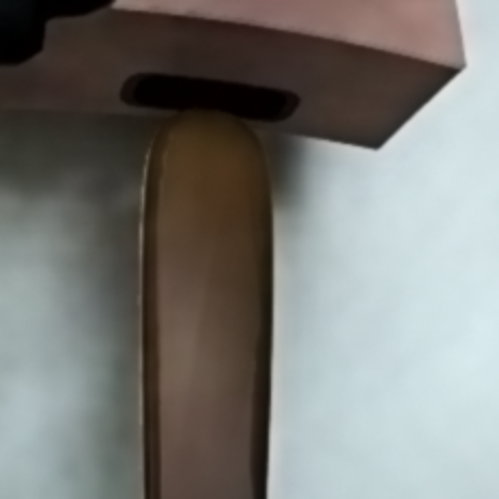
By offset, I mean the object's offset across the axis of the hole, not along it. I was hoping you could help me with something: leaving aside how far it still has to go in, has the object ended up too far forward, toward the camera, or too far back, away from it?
back

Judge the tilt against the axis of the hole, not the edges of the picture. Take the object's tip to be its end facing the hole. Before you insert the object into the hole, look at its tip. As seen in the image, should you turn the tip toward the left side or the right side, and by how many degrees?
The left side, 4 degrees

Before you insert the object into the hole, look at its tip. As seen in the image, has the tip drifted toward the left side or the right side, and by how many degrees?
The right side, 4 degrees

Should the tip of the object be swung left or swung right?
It should be swung left.
